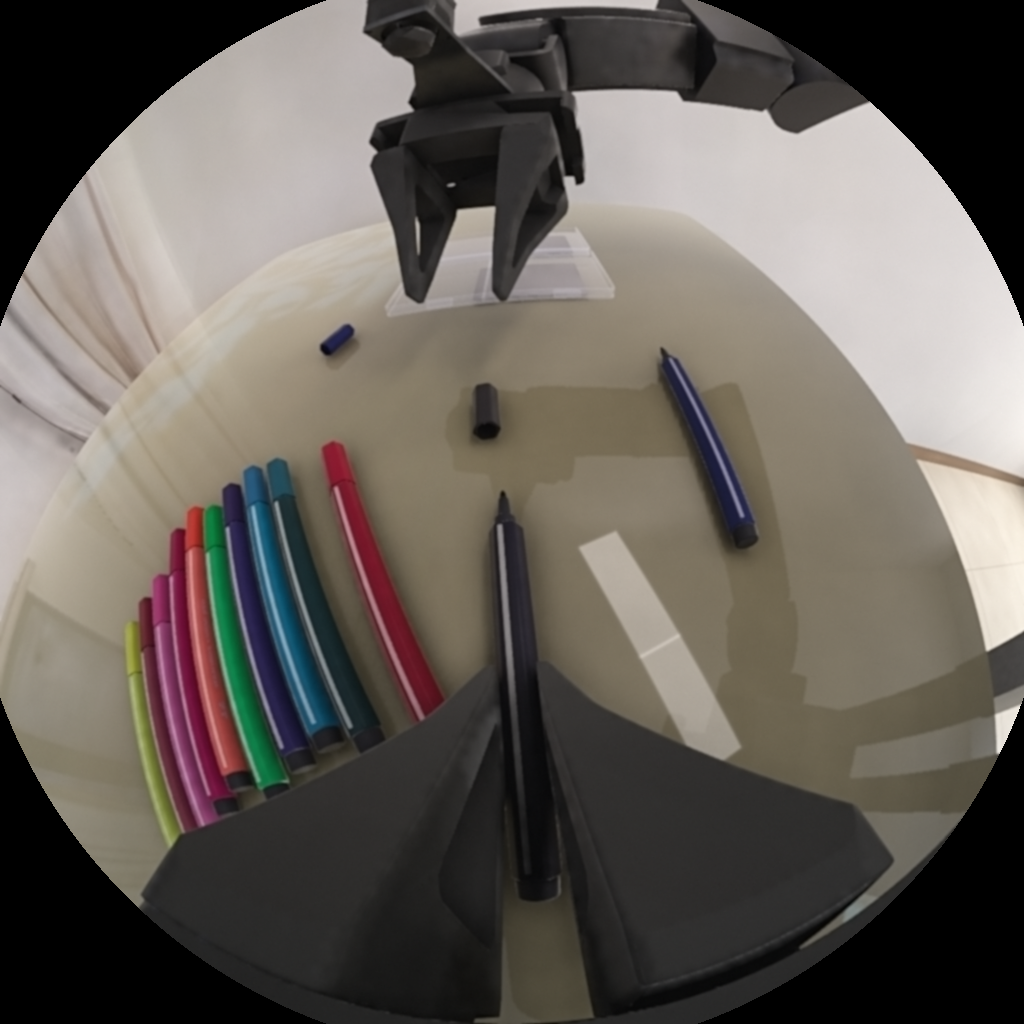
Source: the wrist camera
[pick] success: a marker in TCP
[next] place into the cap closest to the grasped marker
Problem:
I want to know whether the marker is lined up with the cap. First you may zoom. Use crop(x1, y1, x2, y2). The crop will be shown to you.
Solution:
crop(380, 380, 590, 590)
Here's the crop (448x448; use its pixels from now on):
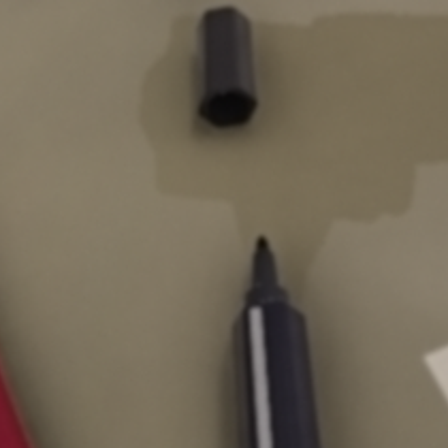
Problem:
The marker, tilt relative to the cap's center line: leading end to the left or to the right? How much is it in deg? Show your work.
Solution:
Leading end at (261, 235)
30 mm back along its center line: (274, 392)
If it were straight, that would be at (276, 403)
The difference has a component of 1.0 px to the left
At about 7.24 px/mm, that's 1.0 / 7.24 = 0.1 mm
Its tail end leans asin(0.1 / 30) = 0° that way
=> 0°
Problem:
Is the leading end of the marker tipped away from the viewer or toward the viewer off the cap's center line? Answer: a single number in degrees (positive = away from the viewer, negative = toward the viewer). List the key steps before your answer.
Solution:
If it were straight, the marker would be seen about 52° from end-on
It's seen about 46° from end-on
Its tail end leans 52 - 46 = 6° toward the viewer, so its leading end points away from the viewer
=> +6
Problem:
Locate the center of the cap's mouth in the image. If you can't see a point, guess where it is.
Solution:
(227, 108)
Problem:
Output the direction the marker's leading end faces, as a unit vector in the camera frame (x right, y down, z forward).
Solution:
[-0.08, -0.75, 0.66]
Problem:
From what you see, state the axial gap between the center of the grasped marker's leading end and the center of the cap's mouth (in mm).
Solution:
31.0
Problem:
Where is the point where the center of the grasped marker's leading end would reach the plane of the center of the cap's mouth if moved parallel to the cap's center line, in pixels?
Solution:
(250, 104)
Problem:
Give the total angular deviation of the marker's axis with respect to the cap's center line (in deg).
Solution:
6
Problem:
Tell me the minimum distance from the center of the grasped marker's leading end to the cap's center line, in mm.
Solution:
4.2
